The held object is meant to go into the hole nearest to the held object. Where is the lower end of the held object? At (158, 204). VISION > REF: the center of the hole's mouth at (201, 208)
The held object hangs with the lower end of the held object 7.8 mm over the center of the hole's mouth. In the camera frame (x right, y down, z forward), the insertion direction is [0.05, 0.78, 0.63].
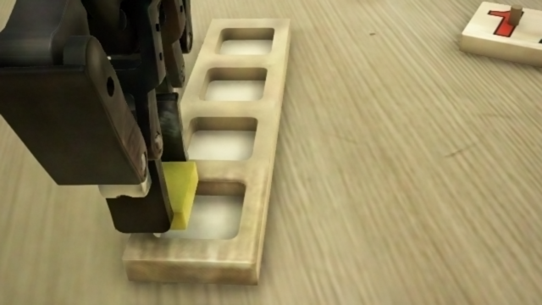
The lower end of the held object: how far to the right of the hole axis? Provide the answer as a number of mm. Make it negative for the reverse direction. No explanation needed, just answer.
-17
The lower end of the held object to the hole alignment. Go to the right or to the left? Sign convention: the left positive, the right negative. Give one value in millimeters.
-17
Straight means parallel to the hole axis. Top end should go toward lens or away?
toward
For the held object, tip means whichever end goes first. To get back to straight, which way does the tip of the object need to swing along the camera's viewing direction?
Away from the camera
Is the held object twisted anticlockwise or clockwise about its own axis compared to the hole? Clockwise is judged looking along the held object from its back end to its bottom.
Anticlockwise
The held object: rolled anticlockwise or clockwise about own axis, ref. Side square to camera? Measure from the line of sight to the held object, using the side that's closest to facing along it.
Clockwise
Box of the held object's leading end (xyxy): [114, 179, 199, 231]
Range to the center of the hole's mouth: 25.3 cm
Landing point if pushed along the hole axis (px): (161, 217)
